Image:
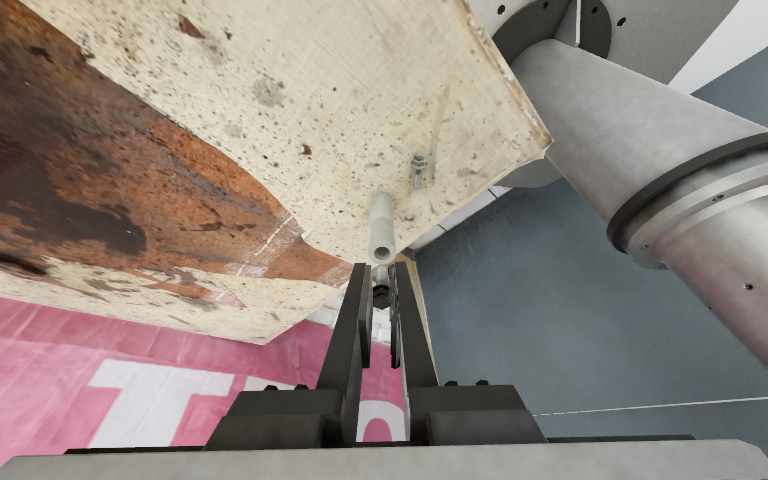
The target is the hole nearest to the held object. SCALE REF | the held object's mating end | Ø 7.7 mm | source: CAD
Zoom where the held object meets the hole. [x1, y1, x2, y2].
[330, 220, 430, 320]
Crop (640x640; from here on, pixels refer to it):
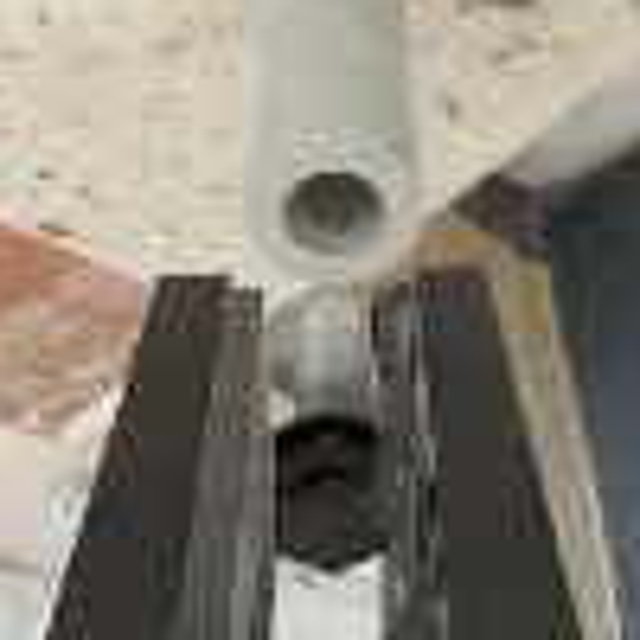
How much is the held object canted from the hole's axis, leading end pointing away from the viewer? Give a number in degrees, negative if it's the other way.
10
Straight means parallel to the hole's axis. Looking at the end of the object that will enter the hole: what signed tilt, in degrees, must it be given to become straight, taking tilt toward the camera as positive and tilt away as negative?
10°
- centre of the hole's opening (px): (334, 214)
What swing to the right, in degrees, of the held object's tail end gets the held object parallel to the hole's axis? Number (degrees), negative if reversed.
1
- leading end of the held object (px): (333, 323)
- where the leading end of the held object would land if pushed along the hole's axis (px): (331, 196)
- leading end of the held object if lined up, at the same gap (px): (336, 342)
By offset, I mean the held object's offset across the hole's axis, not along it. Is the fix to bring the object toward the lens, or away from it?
Away from the lens, 3 mm.
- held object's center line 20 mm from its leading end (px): (332, 420)
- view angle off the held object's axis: 30 deg
